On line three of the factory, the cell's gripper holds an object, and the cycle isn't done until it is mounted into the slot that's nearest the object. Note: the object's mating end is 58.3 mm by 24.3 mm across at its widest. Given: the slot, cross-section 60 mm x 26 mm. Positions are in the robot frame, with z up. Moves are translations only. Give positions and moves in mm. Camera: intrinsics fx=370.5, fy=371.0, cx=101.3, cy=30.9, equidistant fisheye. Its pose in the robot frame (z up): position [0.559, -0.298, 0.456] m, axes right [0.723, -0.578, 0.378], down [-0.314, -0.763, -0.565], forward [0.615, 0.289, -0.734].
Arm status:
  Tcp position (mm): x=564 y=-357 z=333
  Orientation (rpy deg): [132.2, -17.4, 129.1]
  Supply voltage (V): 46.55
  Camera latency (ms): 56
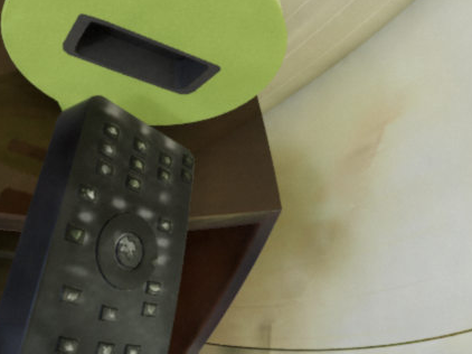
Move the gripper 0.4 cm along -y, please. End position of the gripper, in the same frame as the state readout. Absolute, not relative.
x=564 y=-361 z=333
